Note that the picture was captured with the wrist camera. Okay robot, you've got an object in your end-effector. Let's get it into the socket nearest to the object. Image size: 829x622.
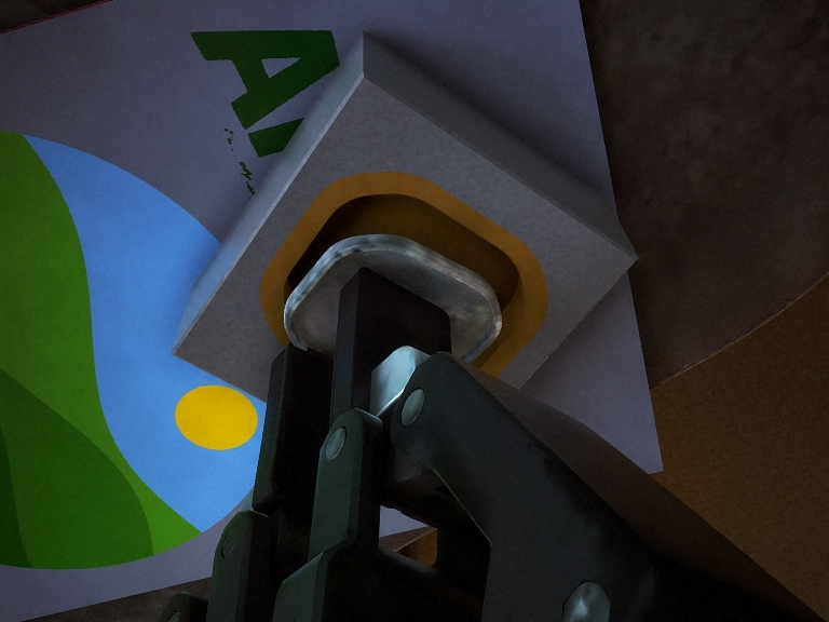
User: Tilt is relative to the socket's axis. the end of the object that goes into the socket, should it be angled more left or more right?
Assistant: right
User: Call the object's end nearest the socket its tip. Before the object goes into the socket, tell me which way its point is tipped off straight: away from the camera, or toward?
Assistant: Toward
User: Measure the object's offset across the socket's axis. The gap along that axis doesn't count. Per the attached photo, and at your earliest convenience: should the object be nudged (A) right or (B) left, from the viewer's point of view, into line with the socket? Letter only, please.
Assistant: A
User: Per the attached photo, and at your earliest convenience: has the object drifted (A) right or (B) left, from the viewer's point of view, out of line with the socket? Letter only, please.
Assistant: B
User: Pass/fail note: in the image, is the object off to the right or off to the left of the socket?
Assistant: Off to the left
